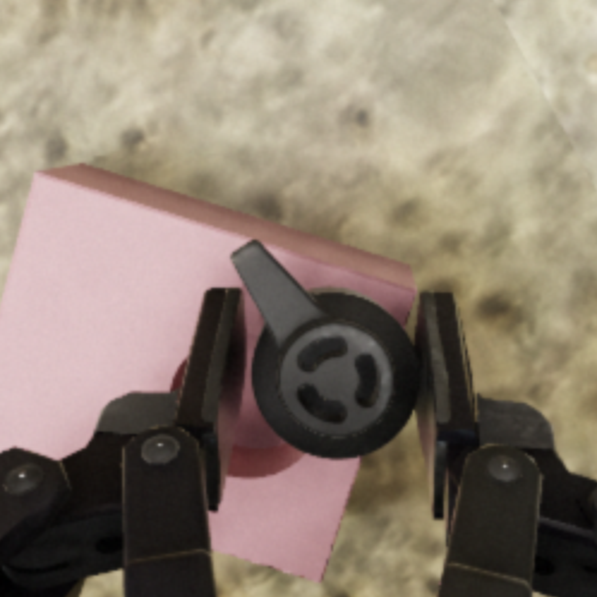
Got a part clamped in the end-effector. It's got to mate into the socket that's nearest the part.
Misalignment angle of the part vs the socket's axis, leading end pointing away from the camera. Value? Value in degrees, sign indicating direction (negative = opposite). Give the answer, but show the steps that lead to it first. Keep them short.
If it were straight, the part would be seen about 15° from end-on
It's seen about 6° from end-on
Its rear end leans 15 - 6 = 9° nearer to the camera, so its leading end points further from the camera
Final answer: 9

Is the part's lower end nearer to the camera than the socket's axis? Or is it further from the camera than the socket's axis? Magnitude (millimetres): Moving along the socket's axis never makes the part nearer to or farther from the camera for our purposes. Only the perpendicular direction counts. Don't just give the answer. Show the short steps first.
Leading end at [331, 360], socket at [245, 406]
Gap along the axis ≈ 3.3 mm
Pushed straight in, it lands at [332, 356]
Its miss has a component of 71.5 px nearer to the camera
Scale that way ≈ 4.6 px/mm
Offset = 71.5 / 4.6 = 15.5 mm
Final answer: Nearer, 15.5 mm

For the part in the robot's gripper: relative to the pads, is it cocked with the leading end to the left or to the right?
Left

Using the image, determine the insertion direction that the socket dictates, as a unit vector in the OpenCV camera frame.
[0.04, -0.14, 0.99]

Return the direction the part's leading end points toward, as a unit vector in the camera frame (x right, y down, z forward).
[-0.04, 0.02, 1.00]

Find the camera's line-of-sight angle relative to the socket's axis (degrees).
19°

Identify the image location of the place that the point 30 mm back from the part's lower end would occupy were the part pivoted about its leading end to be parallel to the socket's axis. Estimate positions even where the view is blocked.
[326, 404]

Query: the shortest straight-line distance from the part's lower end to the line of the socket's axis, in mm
21.4 mm
